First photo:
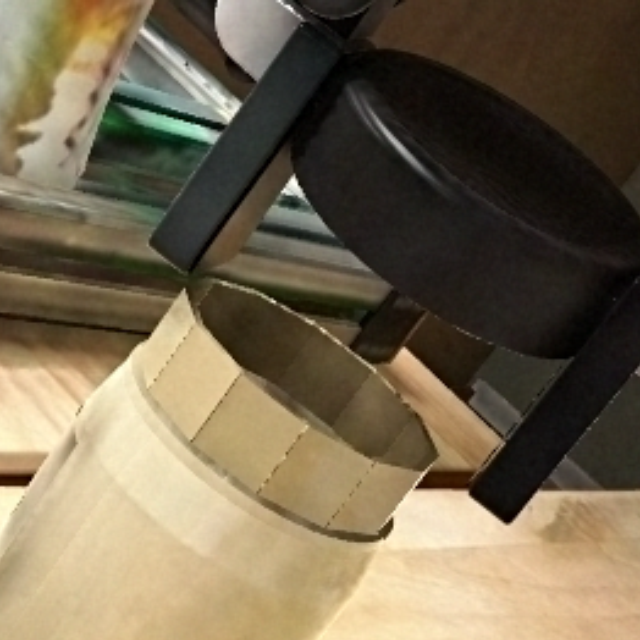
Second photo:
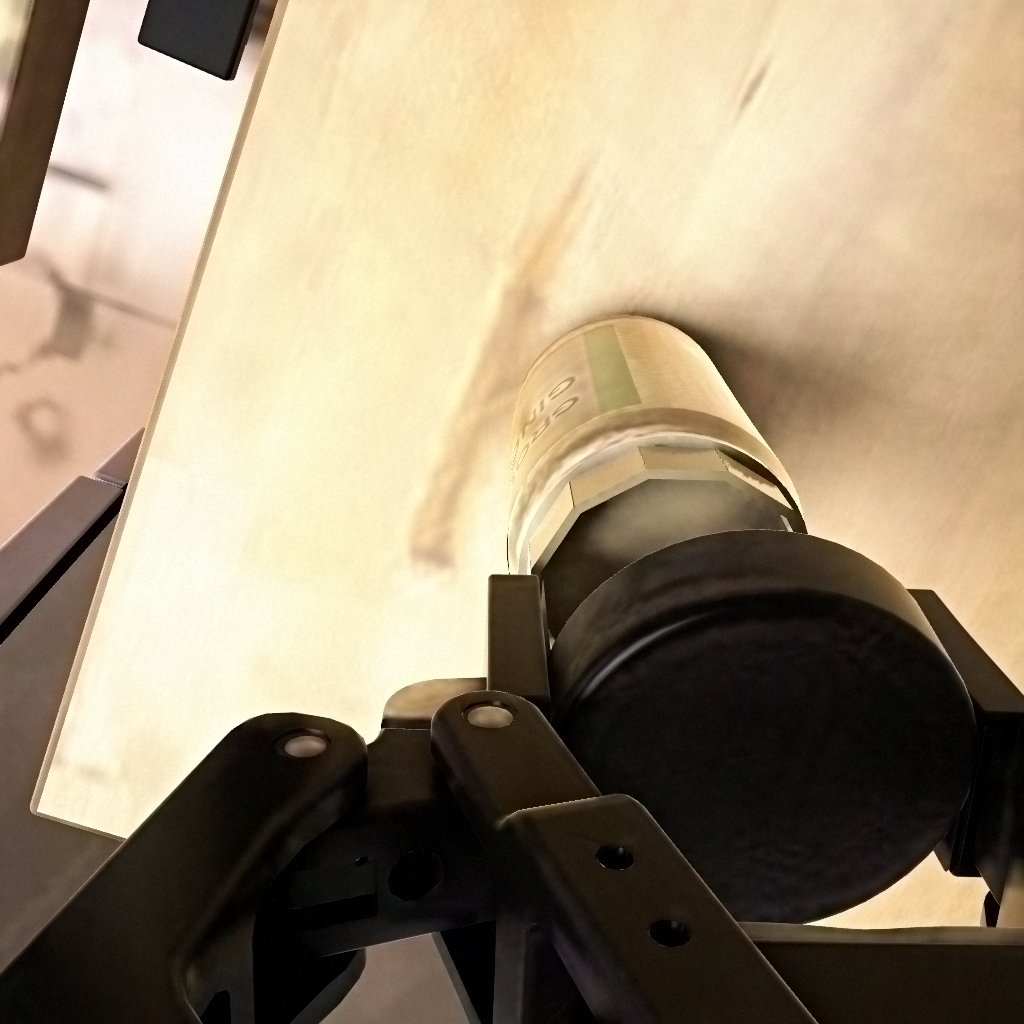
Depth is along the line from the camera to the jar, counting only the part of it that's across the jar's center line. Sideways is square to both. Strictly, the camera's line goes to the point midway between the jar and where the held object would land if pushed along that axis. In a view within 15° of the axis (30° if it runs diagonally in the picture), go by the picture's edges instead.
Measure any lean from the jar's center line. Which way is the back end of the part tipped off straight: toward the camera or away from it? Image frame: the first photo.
The back end is tipped toward the camera.
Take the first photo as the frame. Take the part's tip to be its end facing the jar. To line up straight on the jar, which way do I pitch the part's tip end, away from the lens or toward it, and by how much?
Toward the lens, 7°
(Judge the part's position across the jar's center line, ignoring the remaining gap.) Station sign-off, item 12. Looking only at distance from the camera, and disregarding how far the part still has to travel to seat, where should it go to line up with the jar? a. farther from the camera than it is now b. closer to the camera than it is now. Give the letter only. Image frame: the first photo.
a
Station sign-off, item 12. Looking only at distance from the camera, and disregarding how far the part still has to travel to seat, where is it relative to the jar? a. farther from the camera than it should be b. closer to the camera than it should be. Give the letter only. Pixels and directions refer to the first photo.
b
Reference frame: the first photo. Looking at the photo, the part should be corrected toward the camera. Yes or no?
No
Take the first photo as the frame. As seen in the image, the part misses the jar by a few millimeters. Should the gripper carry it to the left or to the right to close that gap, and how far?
To the left, 4 mm
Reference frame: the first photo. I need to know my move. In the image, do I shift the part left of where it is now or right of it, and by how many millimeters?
Left of it, 4 mm
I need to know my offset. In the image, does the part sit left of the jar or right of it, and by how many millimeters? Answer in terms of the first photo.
Right of it, 4 mm
